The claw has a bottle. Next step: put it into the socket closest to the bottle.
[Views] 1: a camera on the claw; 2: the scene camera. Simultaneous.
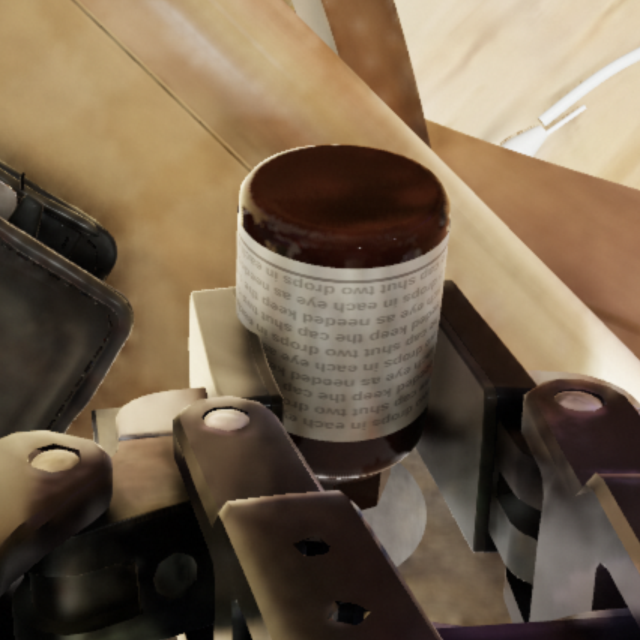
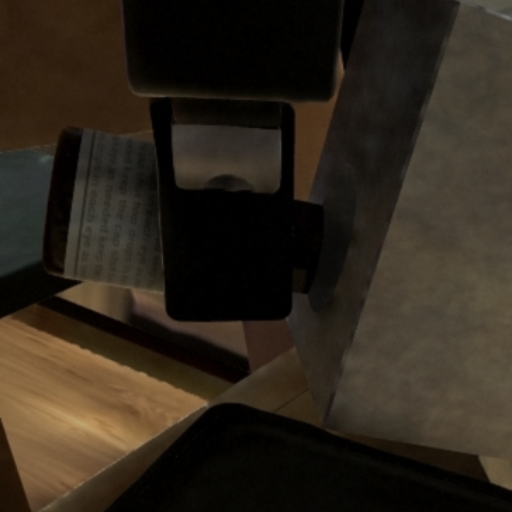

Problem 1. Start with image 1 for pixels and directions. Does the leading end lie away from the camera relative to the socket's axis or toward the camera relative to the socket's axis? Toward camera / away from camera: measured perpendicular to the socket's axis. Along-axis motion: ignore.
Away
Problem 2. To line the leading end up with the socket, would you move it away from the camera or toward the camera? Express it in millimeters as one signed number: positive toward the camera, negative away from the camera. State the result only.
3.3
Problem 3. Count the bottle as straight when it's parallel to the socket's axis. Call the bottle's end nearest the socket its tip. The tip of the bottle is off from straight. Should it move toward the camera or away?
away
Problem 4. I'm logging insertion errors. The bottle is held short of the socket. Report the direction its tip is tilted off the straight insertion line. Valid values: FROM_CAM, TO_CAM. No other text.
TO_CAM
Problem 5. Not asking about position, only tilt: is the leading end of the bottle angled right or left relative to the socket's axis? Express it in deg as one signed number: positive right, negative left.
0
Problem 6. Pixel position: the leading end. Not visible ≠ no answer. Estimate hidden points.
(325, 473)
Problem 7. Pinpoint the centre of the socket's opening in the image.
(323, 503)
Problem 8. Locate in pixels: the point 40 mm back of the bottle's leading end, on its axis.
(341, 234)
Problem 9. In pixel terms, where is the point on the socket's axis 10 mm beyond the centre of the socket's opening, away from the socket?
(326, 451)
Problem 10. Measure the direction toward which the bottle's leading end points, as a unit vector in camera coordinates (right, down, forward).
[0.02, 0.87, 0.50]
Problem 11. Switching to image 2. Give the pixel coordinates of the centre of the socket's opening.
(330, 238)
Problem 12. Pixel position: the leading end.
(312, 248)
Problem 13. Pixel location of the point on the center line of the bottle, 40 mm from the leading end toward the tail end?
(93, 207)
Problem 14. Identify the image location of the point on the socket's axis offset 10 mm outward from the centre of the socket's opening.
(279, 225)
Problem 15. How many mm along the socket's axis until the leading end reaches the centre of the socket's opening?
2.5 mm
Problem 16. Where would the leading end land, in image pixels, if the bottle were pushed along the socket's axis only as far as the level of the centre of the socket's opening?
(325, 251)
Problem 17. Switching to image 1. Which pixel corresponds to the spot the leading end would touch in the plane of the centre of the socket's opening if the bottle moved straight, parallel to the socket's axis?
(324, 486)
